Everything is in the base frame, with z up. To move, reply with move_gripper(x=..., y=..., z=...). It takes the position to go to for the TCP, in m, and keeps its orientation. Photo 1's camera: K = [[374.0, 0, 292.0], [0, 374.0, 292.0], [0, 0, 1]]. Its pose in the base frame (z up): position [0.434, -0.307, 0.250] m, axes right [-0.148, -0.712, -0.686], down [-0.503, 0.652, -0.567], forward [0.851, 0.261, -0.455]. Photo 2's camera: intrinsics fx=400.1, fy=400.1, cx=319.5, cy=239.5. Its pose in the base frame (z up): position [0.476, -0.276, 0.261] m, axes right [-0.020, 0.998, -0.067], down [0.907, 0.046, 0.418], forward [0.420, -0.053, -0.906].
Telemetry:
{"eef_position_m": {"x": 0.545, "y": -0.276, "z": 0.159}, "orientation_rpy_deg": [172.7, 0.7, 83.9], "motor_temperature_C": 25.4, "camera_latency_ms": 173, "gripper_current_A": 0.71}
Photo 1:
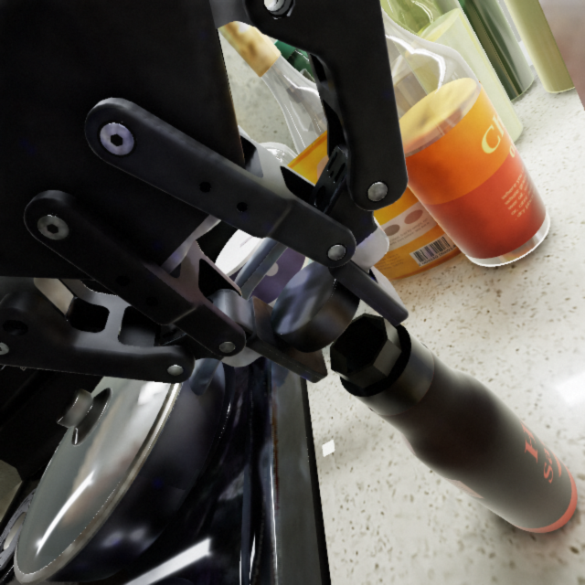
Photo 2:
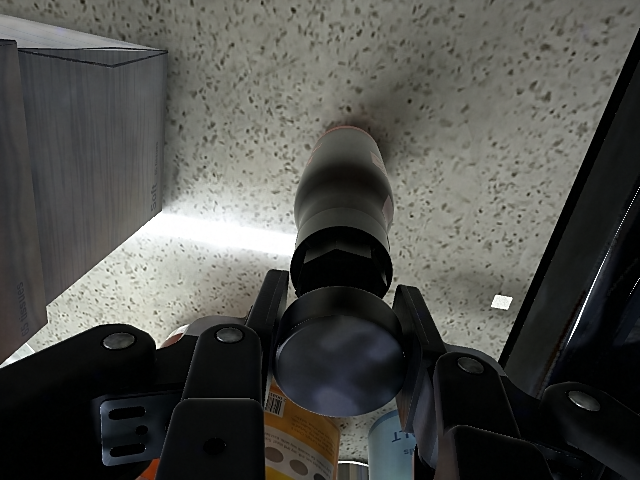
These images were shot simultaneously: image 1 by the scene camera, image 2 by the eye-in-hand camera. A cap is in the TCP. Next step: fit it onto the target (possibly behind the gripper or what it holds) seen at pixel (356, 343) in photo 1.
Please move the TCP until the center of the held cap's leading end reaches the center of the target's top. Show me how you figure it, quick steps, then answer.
Now at {"x": 0.545, "y": -0.276, "z": 0.159}
Move by {"x": -0.004, "y": 0.000, "z": -0.016}
x: 0.545 - 0.004 = 0.541
y: -0.276 + 0.000 = -0.276
z: 0.159 - 0.016 = 0.143
Answer: move_gripper(x=0.541, y=-0.276, z=0.143)

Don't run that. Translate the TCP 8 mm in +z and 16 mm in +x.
move_gripper(x=0.561, y=-0.276, z=0.167)
